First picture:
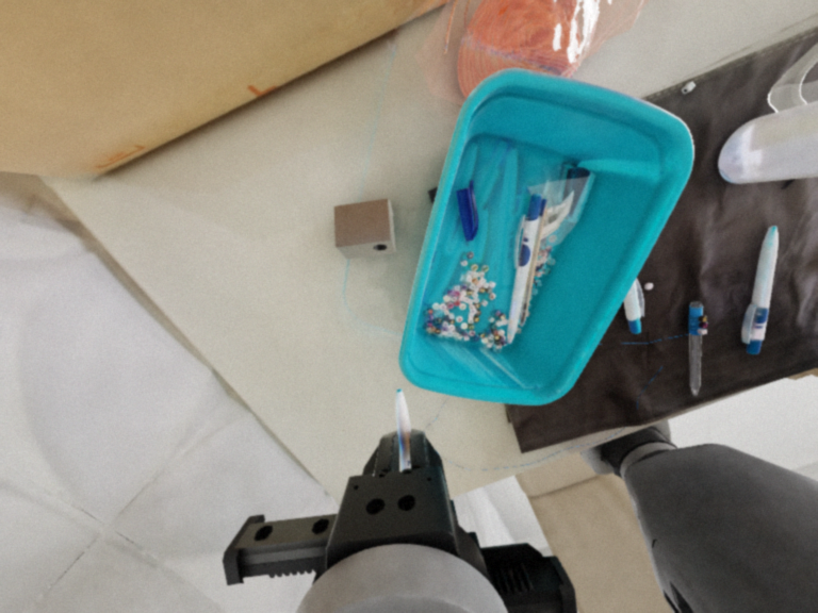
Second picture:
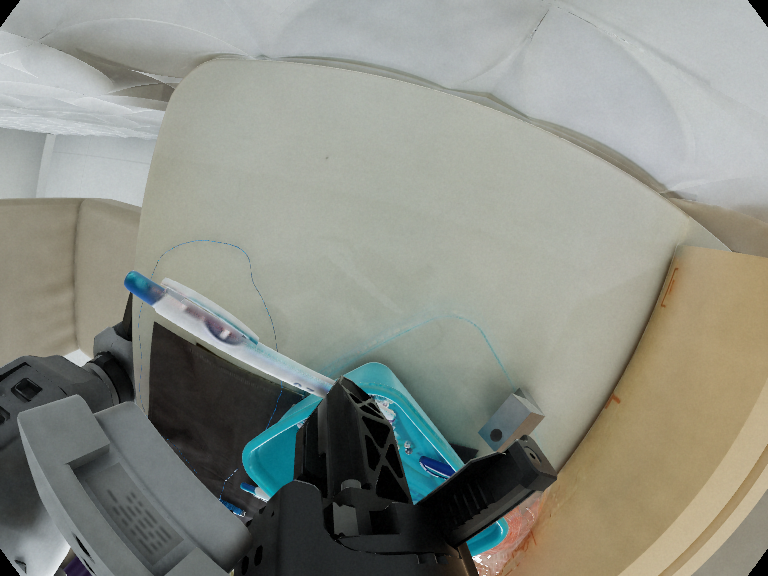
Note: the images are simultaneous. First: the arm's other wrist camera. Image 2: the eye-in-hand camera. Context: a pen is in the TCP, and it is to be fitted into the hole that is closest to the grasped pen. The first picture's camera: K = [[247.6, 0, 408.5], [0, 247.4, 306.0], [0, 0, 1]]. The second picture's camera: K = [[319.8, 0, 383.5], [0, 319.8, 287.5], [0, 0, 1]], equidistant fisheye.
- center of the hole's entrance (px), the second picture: (496, 435)
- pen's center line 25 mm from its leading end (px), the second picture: (353, 400)

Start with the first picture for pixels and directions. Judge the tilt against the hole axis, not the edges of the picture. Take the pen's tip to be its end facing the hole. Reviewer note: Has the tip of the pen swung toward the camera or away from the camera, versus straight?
The tip has swung 13° toward the camera.

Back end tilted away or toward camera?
away

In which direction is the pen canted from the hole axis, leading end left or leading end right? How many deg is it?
2° left

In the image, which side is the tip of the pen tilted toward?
Left

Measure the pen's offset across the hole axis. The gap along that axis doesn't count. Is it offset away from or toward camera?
Away
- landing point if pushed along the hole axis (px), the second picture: (486, 433)
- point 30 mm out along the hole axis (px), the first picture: (383, 287)
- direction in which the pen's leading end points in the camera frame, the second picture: [0.78, 0.50, 0.37]
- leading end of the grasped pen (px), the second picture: (394, 416)
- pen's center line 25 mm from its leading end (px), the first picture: (403, 425)

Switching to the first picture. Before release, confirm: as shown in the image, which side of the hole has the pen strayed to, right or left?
Right

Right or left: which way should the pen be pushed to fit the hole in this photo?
It should be pushed to the left.
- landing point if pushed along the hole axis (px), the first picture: (388, 250)
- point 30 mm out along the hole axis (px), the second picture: (476, 432)
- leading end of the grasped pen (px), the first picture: (398, 388)
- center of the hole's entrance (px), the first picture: (380, 247)
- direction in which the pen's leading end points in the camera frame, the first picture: [-0.11, -0.99, -0.03]
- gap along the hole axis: 0.0997 m

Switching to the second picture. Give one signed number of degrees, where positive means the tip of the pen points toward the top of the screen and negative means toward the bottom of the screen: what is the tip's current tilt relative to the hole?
-8

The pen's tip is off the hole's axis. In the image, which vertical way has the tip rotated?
Down
